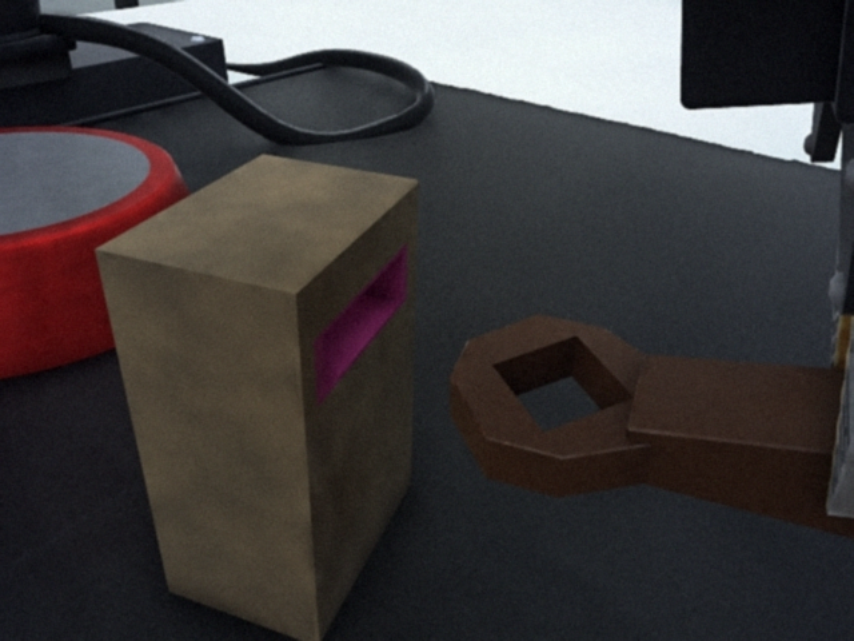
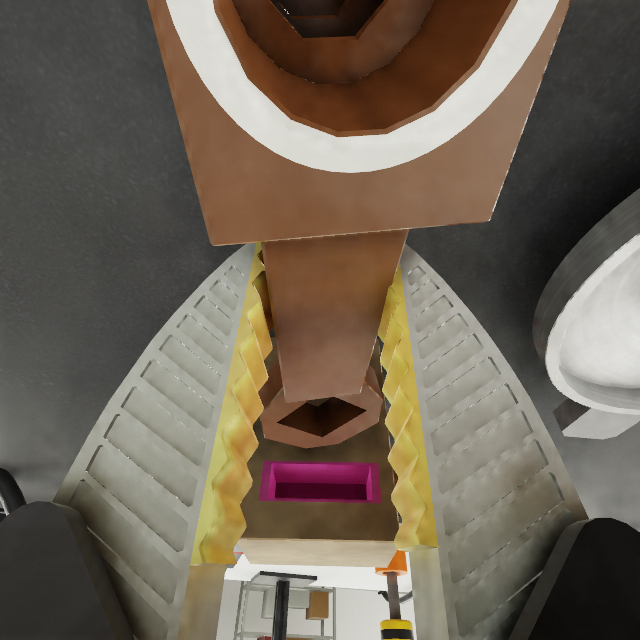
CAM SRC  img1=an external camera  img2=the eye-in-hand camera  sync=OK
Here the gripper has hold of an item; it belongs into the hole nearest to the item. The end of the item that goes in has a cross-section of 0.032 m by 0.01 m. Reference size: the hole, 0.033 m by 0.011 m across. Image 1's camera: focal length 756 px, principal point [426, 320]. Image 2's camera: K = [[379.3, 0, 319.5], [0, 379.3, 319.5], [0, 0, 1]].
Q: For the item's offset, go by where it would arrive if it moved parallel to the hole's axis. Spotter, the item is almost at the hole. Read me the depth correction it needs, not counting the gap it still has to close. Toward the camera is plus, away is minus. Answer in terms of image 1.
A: +5 mm
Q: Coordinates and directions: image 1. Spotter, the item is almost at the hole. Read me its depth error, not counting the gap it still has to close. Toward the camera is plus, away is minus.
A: -5 mm
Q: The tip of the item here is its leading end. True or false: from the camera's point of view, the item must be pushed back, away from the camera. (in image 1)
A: False
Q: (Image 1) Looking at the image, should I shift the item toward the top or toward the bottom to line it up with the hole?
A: Shift it toward the top of the image.
